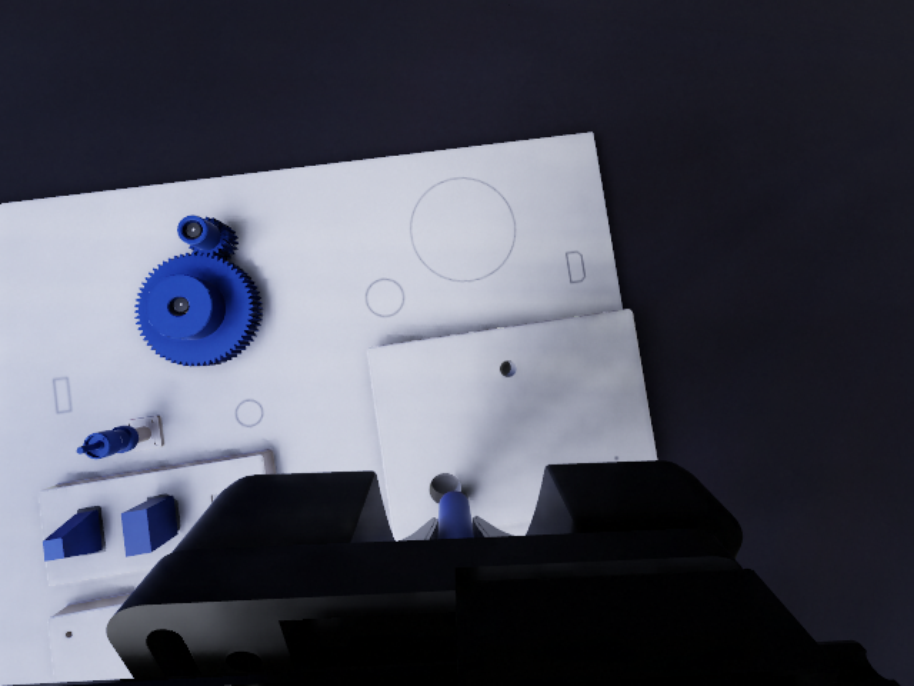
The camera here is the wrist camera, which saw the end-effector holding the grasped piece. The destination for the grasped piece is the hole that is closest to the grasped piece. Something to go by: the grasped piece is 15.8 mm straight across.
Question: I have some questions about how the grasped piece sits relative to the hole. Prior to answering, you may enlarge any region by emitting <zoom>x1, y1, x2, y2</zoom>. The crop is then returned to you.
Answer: <zoom>390, 400, 540, 550</zoom>
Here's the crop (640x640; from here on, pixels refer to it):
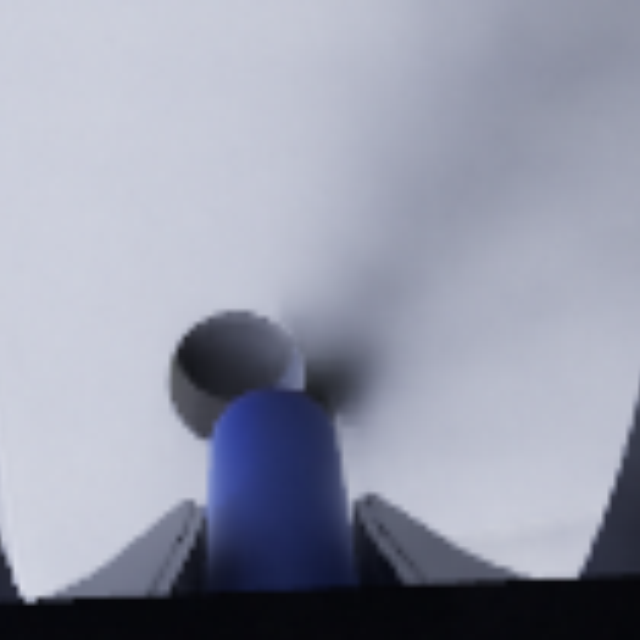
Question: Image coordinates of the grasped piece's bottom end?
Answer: (274, 451)
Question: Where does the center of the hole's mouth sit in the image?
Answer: (235, 379)
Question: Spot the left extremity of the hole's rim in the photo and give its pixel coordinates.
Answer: (168, 383)
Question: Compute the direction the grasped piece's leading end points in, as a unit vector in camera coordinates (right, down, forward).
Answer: [-0.03, 0.04, 1.00]
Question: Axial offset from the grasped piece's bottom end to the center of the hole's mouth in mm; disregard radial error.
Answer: 7.1 mm
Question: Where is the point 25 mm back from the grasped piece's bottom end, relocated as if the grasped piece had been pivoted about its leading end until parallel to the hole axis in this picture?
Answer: (282, 564)
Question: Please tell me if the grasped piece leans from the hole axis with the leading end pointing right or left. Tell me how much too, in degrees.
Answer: Right, 1 degree
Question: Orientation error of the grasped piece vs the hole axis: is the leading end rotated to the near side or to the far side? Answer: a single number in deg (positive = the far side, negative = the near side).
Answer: 0
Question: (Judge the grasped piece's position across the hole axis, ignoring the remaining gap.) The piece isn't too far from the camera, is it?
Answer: Yes, it is.
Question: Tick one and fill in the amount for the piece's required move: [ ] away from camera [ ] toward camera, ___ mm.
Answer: Toward camera, 6.0 mm
